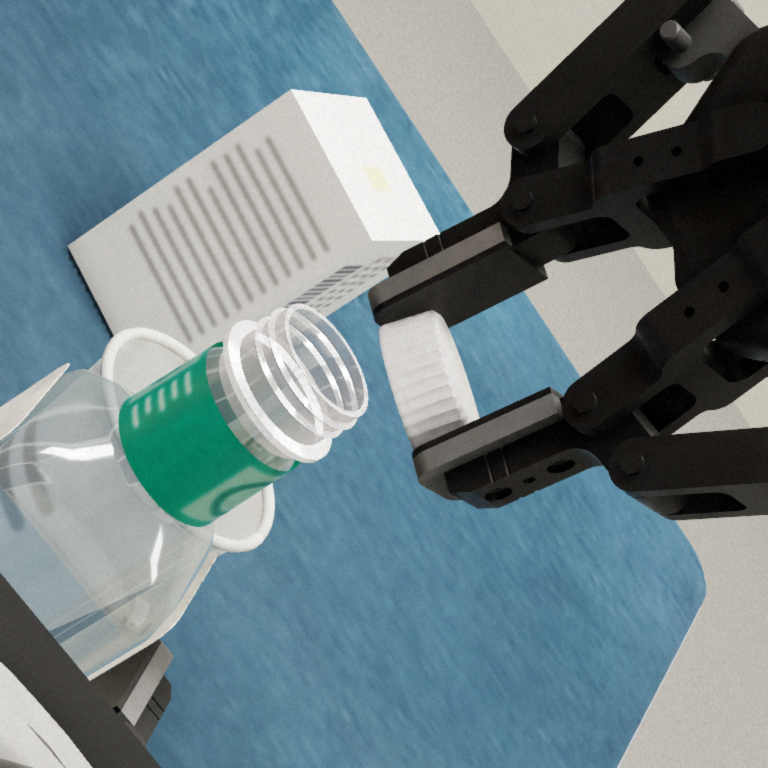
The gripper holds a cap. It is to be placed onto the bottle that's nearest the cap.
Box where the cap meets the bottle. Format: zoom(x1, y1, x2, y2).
zoom(120, 320, 530, 730)
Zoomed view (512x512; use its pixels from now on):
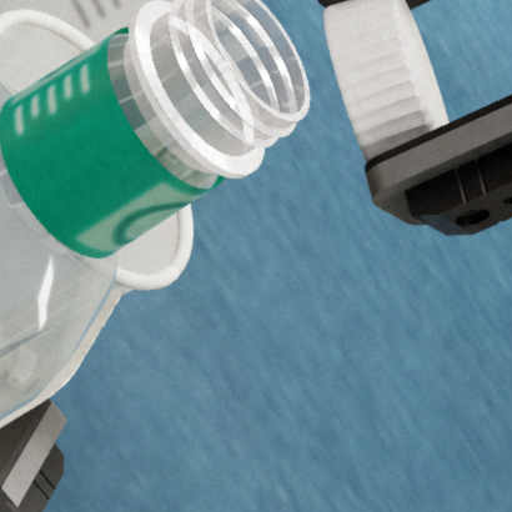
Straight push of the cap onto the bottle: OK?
No. Swing the cap's back end 14° up in the image and 16° towards the camera, pivoting on its leading end. Shift the cap 17.8 mm up in the image and 3.6 mm towards the camera. Then guide it straight on.
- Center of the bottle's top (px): (258,49)
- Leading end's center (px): (355,102)
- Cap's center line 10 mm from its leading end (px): (406,85)
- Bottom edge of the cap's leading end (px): (387,196)
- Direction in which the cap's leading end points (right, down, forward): [-0.94, 0.31, 0.12]
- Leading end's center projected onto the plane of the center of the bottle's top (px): (316,126)
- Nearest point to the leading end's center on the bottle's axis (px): (298,24)
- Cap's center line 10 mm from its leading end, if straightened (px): (398,75)
